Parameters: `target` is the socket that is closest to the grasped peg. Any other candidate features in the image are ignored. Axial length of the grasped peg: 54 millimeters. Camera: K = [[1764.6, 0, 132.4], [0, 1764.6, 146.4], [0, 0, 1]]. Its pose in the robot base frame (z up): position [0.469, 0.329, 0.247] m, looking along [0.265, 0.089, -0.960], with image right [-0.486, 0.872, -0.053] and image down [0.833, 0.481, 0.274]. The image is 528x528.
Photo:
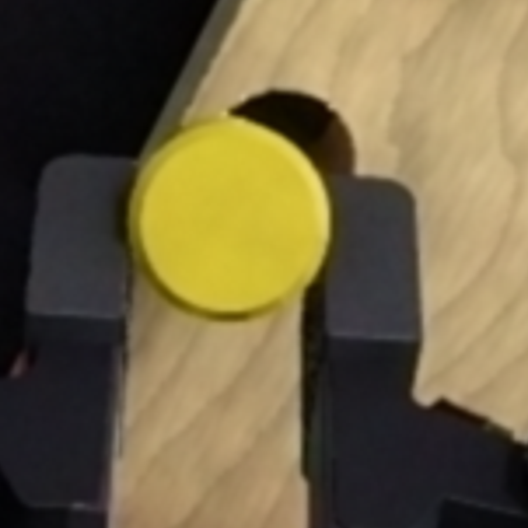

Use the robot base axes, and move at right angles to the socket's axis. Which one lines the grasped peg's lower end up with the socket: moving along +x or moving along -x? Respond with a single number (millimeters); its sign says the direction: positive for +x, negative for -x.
-4
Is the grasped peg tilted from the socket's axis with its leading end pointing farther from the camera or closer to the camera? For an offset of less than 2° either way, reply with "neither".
Farther
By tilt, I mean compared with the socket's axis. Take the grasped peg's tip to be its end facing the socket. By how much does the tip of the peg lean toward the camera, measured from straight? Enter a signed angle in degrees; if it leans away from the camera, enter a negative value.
-14°
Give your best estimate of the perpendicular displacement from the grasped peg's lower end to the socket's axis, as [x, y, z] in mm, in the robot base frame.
[-4.0, 5.6, 0.0]
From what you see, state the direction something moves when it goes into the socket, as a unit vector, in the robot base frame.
[0.00, 0.00, -1.00]
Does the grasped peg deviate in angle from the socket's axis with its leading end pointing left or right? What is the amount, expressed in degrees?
Left, 2°
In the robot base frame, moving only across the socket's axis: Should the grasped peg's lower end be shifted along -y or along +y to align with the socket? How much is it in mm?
+y, 6 mm
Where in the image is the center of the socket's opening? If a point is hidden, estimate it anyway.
(281, 161)
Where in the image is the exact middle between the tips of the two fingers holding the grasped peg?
(222, 249)
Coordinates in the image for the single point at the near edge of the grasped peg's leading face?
(215, 115)
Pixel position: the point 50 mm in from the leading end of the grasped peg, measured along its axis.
(227, 220)
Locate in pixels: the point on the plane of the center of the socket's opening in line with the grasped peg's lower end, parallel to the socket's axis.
(219, 167)
